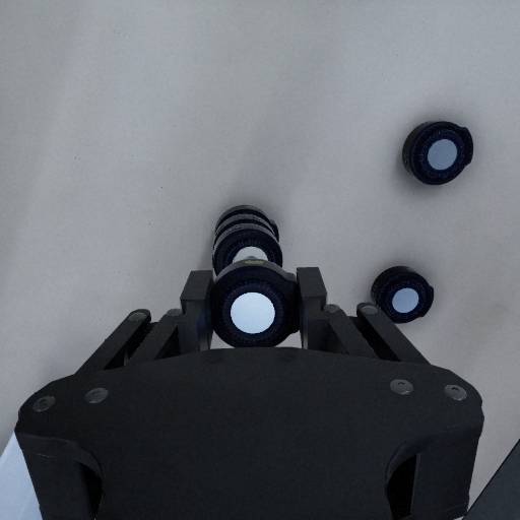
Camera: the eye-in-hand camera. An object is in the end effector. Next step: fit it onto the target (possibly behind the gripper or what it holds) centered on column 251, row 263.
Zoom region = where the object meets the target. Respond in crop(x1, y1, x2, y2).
crop(180, 210, 320, 350)
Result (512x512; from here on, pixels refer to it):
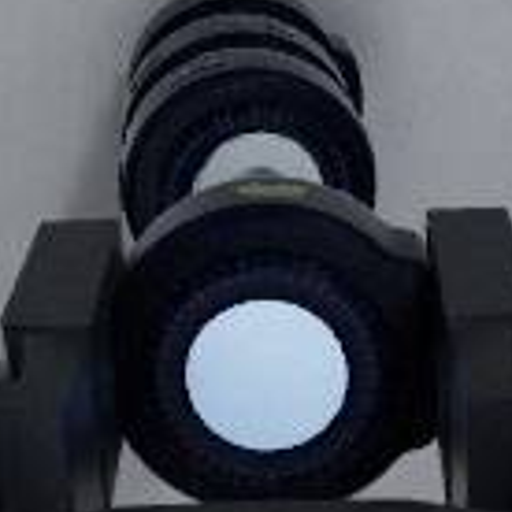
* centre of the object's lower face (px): [280, 325]
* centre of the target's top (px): [260, 195]
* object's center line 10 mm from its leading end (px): [277, 366]
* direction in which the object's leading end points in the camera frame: [0.01, -0.27, 0.96]
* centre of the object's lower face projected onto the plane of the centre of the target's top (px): [253, 194]
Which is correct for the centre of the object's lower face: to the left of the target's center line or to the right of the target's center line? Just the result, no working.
left
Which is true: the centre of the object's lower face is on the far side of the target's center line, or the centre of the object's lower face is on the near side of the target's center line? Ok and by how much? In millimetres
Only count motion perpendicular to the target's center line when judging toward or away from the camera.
near side, 0.3 mm
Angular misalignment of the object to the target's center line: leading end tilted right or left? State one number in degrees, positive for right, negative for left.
5.3
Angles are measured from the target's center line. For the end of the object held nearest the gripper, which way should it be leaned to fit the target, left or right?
right
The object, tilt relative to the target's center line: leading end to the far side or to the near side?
far side
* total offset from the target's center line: 0.8 mm
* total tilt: 7.2°
